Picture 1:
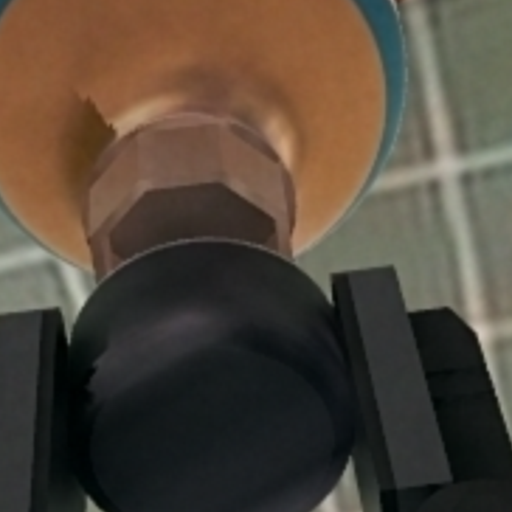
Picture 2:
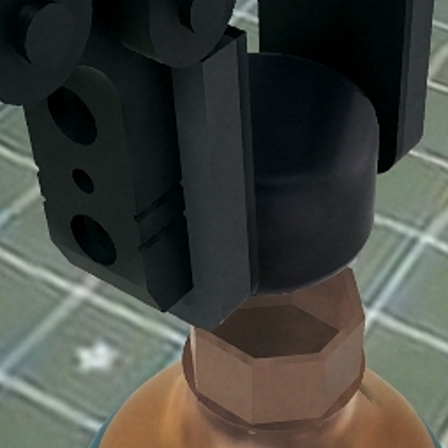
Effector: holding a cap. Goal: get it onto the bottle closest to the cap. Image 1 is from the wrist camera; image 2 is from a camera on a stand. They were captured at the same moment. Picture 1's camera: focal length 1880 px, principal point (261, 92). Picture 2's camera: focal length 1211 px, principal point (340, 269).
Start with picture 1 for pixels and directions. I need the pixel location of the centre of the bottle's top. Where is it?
(194, 262)
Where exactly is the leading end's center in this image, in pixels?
(205, 343)
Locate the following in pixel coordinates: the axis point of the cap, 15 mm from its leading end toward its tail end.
(211, 431)
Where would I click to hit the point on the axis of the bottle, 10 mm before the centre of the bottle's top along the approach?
(198, 308)
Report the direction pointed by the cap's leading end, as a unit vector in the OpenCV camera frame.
[-0.07, -0.49, 0.87]
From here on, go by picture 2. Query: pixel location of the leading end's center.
(258, 224)
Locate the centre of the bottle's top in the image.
(275, 300)
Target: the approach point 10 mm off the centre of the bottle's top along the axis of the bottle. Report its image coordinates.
(278, 247)
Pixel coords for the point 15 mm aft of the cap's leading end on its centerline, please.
(254, 129)
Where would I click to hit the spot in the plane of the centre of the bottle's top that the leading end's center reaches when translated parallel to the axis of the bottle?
(256, 292)
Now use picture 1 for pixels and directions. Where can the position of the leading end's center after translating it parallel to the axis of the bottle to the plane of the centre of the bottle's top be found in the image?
(200, 284)
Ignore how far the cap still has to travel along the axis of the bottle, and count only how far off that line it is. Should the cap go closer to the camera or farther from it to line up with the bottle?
Closer
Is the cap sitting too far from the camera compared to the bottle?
Yes
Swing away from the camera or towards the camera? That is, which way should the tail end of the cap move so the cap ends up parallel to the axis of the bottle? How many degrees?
towards, 4 degrees
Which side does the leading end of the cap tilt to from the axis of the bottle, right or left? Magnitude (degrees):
0 degrees
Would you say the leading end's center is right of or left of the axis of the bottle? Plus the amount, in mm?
0 mm
